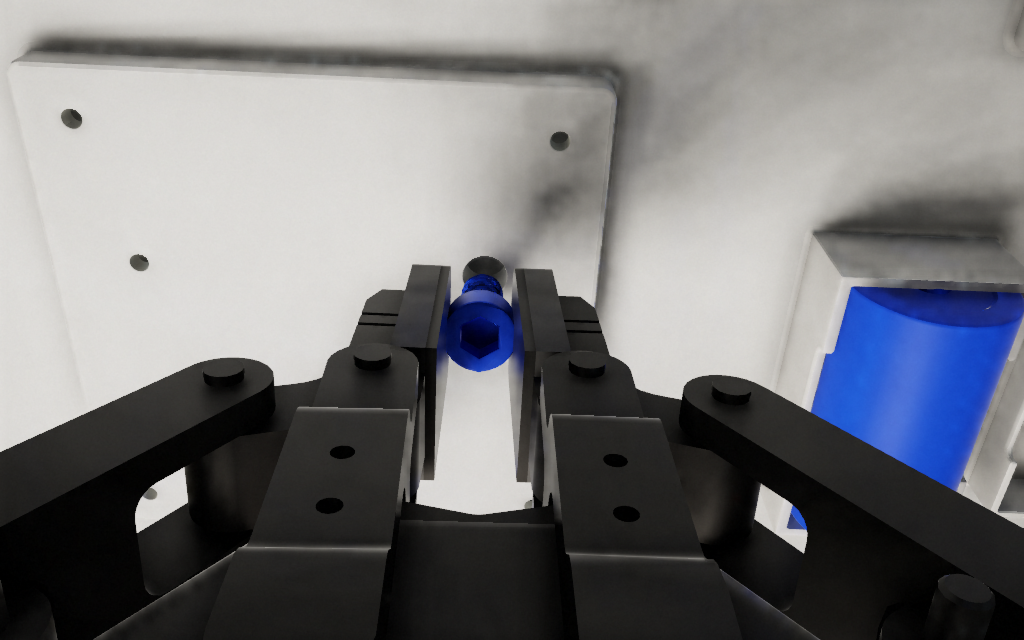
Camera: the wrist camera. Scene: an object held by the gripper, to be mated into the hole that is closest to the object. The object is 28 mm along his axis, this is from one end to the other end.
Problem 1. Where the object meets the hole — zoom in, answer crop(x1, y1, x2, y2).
crop(370, 210, 600, 440)
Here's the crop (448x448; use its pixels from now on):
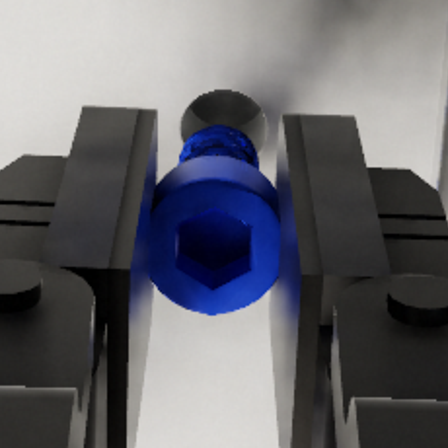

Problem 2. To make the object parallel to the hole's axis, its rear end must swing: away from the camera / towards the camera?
away

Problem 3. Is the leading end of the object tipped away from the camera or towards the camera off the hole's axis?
away

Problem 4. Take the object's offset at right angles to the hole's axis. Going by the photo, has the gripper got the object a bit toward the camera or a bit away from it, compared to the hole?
A bit away from the camera, 2.2 mm.

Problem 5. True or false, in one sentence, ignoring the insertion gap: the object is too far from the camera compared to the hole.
True, it is too far from the camera.
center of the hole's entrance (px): (224, 129)
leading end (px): (218, 162)
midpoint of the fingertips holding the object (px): (213, 239)
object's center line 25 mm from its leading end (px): (214, 237)
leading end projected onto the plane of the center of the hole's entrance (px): (219, 148)
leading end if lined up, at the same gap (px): (223, 143)
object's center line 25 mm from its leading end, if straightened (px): (211, 294)
